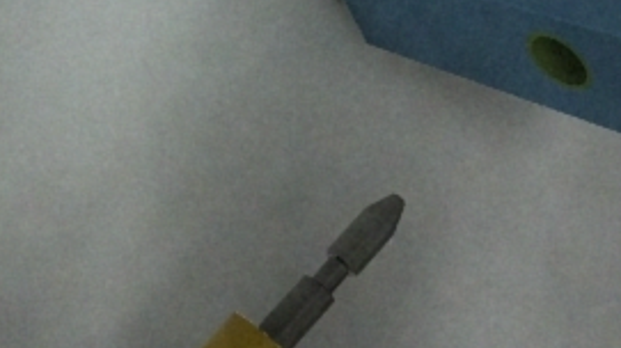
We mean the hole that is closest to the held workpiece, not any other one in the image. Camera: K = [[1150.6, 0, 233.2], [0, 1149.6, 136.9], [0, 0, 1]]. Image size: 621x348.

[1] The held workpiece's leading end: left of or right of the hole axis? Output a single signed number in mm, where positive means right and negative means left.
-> -3.5
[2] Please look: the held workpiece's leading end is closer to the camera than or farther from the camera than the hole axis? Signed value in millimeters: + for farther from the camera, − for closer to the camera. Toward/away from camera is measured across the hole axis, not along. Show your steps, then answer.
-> Leading end at (399,198), hole at (558,61)
Gap along the axis ≈ 31.5 mm
Pushed straight in, it lands at (529,59)
Its miss has a component of 18.0 px farther from the camera
Scale that way ≈ 3.12 px/mm
Offset = 18.0 / 3.12 = 5.8 mm
=> 5.8
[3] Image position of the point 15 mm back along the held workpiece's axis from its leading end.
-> (334,271)
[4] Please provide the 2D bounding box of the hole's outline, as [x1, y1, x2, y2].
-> [532, 36, 586, 85]
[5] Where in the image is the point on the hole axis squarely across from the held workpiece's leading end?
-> (426,205)
